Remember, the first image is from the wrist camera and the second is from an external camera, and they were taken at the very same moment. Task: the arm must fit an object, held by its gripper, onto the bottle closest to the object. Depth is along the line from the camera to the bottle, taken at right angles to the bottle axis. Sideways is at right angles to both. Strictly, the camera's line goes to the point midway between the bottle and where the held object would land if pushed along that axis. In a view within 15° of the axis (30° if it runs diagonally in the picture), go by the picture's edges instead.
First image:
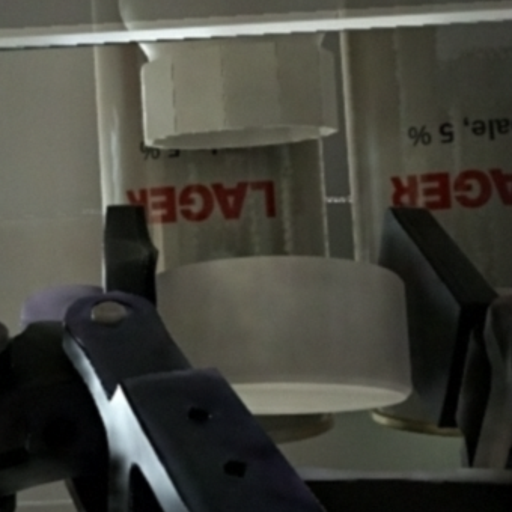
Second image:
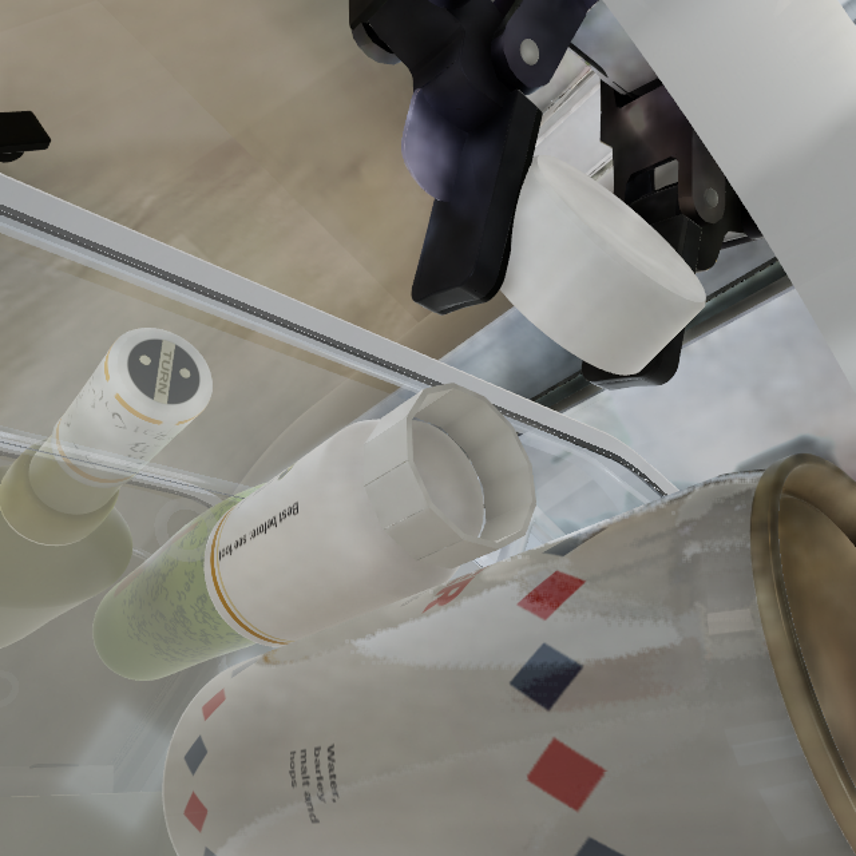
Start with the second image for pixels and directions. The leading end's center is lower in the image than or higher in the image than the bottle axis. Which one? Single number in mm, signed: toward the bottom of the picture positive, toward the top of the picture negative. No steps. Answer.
-20.4

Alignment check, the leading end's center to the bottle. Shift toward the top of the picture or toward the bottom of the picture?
Down

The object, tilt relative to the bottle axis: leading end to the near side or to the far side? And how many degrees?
8° to the near side

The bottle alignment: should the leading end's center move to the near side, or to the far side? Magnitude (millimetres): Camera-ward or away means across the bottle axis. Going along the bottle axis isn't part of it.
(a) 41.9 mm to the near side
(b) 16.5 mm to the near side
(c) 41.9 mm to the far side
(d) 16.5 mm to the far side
b

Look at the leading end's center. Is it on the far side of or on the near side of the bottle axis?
Far side

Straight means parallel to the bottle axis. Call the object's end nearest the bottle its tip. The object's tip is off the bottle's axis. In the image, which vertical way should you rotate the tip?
Up

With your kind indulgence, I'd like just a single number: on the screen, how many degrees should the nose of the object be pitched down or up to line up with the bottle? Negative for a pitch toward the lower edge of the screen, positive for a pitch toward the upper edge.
+15°

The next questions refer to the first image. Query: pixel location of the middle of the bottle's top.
(239, 139)

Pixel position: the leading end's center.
(267, 289)

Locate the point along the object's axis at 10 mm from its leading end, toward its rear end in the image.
(270, 348)

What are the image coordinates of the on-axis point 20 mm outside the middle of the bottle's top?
(245, 239)

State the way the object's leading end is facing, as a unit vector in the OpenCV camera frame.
[0.01, -0.95, 0.32]

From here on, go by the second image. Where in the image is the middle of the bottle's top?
(475, 462)

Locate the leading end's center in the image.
(559, 297)

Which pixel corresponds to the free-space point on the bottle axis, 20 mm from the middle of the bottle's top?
(545, 425)

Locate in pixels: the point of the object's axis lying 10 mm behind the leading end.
(592, 260)

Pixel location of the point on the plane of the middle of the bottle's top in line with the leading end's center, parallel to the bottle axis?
(466, 360)

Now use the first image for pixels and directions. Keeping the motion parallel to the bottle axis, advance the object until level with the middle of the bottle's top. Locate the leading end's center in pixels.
(258, 123)

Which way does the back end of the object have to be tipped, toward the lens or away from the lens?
Away from the lens

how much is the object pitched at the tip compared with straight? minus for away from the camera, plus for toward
-17°

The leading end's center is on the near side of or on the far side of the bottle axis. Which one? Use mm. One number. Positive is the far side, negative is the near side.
-26.0

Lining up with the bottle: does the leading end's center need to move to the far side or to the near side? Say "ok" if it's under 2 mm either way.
Far side
